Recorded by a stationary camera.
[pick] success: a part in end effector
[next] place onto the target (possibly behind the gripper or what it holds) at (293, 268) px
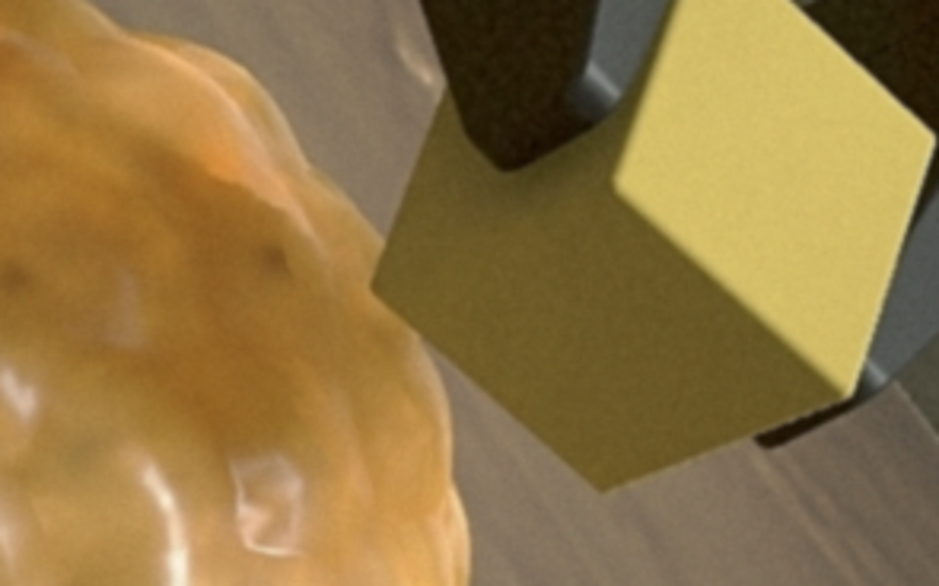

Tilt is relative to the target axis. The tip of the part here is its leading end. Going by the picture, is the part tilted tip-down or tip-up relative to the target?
tip-up
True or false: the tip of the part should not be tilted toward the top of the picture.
True
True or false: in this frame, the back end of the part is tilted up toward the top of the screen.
False
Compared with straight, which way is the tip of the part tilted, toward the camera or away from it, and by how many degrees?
Away from the camera, 7°
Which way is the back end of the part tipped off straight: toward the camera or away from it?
The back end is tipped toward the camera.
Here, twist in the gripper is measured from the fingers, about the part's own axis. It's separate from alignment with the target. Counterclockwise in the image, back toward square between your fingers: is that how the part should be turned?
No
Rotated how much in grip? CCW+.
+6°
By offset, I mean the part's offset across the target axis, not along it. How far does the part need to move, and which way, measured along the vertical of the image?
7.9 mm toward the top
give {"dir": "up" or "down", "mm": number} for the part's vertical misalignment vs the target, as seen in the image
{"dir": "down", "mm": 7.9}
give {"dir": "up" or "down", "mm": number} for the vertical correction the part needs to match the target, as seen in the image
{"dir": "up", "mm": 7.9}
